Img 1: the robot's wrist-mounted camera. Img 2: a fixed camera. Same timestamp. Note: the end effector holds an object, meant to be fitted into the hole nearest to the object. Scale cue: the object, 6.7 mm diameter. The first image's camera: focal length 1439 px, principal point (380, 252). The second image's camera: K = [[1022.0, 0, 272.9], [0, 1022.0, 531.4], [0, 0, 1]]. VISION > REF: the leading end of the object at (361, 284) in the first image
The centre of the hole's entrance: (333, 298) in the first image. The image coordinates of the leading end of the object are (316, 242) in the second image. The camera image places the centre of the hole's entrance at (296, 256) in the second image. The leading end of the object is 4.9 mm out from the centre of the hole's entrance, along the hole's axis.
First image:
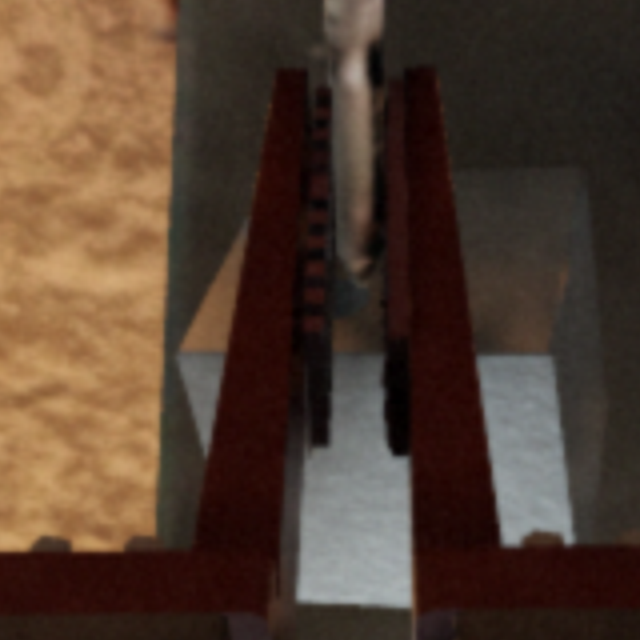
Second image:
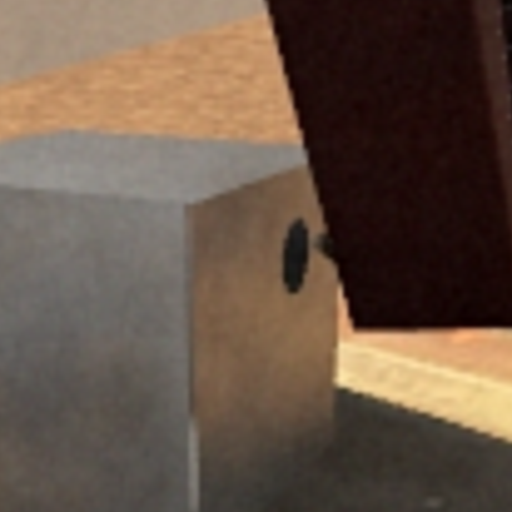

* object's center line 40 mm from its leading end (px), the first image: (354, 8)
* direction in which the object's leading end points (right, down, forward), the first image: [0.01, 0.84, 0.54]
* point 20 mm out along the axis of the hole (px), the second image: (438, 272)
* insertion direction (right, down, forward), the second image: [-0.92, -0.19, 0.34]
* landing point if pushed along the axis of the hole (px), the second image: (280, 238)
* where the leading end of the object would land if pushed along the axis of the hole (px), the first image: (367, 313)

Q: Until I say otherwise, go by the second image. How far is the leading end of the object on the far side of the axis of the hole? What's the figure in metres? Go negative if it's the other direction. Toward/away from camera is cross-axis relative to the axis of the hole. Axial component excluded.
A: -0.0063

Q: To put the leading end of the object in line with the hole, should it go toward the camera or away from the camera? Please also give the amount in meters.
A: away, 0.0063 m

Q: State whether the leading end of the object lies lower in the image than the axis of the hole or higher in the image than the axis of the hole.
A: higher

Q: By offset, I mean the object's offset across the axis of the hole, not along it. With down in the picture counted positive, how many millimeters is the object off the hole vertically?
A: -2.2 mm

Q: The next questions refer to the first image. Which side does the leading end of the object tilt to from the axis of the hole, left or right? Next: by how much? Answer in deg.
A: left, 8°
